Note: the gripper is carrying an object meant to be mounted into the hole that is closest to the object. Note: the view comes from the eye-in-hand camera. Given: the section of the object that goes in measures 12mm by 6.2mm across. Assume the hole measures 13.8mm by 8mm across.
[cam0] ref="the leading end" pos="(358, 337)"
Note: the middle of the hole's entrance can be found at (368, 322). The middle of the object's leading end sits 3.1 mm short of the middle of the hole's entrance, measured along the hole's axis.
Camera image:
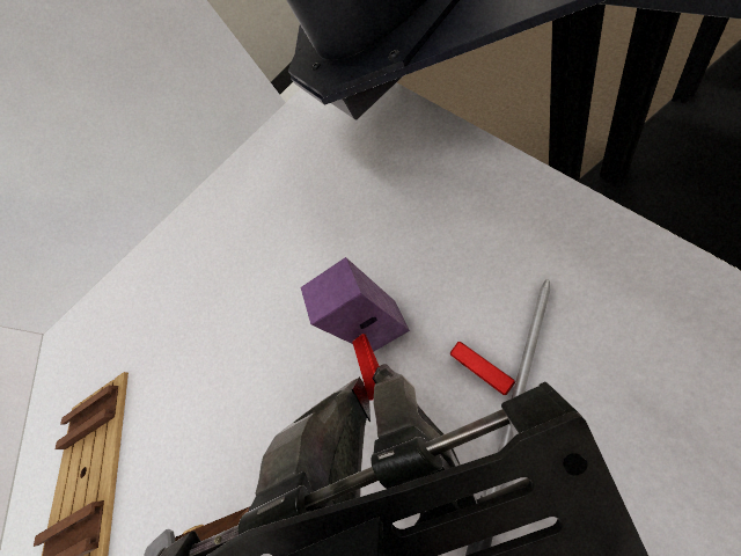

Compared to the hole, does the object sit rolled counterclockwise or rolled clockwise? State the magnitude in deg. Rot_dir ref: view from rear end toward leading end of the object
Can't tell exactly from this view: somewhere between 11 degrees counterclockwise and 42 degrees counterclockwise. A closer look or another angle would help.
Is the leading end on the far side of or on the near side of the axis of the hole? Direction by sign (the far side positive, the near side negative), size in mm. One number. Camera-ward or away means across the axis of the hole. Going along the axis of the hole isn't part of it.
8.3
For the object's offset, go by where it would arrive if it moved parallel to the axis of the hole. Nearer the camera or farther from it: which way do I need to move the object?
Nearer the camera.
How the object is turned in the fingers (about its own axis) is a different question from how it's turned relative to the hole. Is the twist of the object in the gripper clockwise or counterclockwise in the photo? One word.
counterclockwise
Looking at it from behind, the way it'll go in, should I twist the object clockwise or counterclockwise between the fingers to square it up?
clockwise
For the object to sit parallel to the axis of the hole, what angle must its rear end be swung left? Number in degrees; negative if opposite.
-1
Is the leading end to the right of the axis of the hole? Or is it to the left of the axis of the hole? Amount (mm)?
9.6 mm left
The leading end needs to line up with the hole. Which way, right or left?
right
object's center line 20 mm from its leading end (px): (368, 363)
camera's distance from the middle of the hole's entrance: 21.0 cm
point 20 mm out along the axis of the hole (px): (378, 349)
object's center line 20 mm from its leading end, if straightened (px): (368, 363)
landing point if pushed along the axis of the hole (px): (357, 333)
